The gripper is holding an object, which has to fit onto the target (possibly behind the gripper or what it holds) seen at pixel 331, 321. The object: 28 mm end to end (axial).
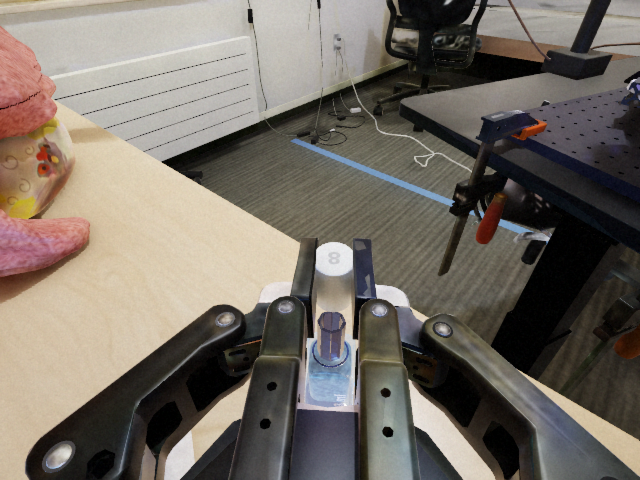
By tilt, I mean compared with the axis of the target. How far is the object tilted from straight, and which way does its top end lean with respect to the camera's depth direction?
10 degrees, top end toward the camera
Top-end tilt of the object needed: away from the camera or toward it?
The top end needs tilting 10° away from the camera.
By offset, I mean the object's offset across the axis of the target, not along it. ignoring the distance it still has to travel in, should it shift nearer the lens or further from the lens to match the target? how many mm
nearer the lens, 3.3 mm
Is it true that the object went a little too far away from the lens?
Yes
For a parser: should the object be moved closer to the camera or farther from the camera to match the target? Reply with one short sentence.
It should be moved closer to the camera.
